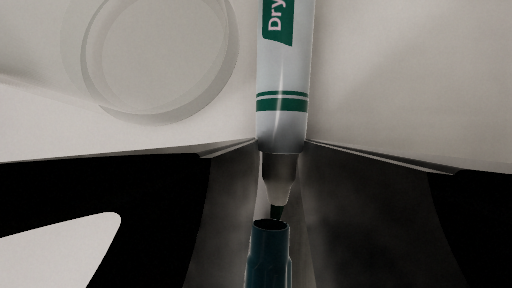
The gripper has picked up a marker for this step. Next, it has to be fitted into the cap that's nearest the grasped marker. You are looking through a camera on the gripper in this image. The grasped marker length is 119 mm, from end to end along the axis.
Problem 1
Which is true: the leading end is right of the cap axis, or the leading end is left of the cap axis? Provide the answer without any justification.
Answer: Right
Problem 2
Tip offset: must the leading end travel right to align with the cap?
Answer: No
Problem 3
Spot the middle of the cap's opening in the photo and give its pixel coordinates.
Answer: [270, 224]
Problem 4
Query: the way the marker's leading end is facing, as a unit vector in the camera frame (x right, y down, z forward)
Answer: [-0.03, 1.00, 0.09]
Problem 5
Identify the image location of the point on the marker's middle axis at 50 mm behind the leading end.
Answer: [282, 68]
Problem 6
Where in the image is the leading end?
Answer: [276, 217]
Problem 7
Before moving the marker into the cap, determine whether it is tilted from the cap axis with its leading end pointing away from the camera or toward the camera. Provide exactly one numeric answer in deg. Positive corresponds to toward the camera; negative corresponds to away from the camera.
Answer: -11
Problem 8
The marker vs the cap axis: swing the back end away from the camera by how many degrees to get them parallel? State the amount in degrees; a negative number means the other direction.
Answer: 11
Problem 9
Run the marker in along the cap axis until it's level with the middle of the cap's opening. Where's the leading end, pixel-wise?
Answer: [275, 228]
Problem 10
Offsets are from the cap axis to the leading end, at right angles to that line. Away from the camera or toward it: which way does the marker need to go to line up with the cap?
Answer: away
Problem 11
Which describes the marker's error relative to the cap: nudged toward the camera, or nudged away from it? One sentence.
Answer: It's nudged toward the camera.
